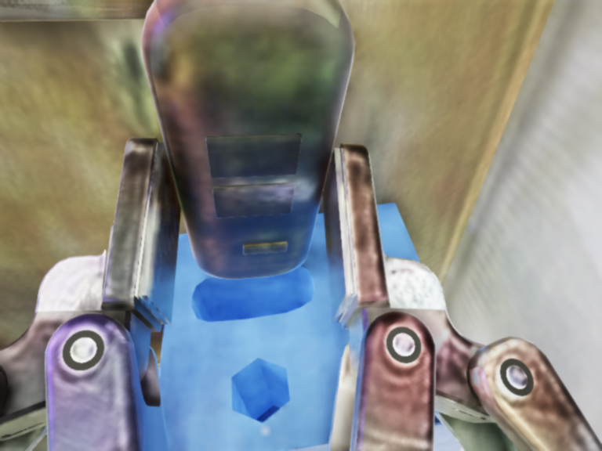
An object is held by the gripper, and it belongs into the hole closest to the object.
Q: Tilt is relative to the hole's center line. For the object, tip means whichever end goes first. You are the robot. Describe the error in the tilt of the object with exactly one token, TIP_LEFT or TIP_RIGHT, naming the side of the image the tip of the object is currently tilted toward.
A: TIP_LEFT

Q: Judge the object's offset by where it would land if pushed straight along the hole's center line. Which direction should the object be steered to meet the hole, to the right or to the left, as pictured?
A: It should be steered to the left.

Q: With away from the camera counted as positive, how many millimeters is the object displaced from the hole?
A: 8.5 mm

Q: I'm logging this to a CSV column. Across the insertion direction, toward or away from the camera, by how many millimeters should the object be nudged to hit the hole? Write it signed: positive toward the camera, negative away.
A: 8.5

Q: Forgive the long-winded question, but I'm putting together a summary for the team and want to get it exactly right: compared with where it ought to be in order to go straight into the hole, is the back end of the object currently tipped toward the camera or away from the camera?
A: Toward

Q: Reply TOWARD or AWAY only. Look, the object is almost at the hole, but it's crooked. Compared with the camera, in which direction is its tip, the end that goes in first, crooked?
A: AWAY
